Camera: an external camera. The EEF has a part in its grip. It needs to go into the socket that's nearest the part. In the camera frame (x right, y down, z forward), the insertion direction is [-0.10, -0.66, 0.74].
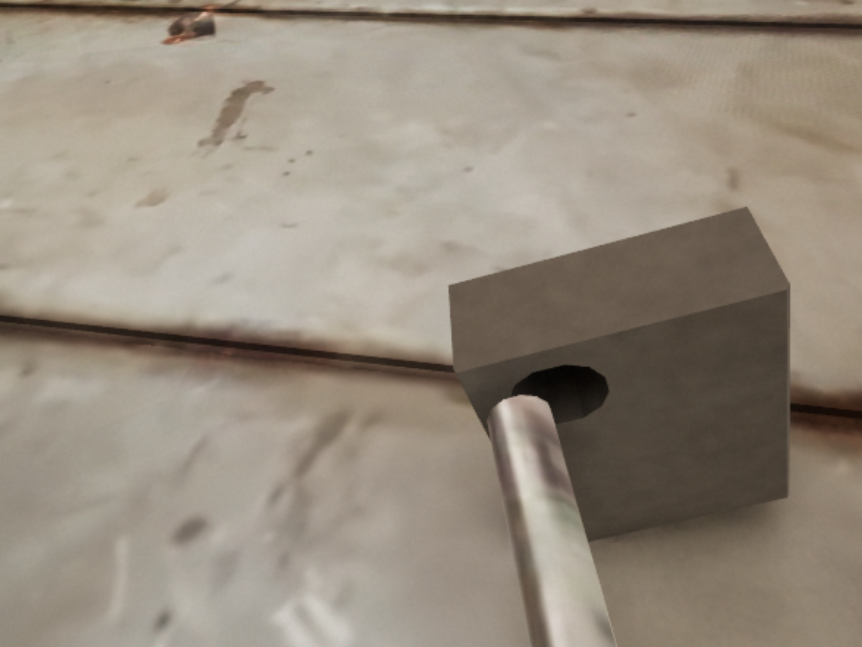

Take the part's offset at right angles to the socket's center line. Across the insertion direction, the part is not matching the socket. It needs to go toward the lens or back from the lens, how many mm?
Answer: Back from the lens, 4 mm.

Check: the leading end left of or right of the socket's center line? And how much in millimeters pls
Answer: 6 mm left

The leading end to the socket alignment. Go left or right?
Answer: right
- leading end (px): (519, 415)
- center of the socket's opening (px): (559, 396)
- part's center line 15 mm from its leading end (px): (533, 509)
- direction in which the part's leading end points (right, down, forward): [-0.10, -0.61, 0.79]
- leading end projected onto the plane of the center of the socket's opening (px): (515, 386)
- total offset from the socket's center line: 8 mm
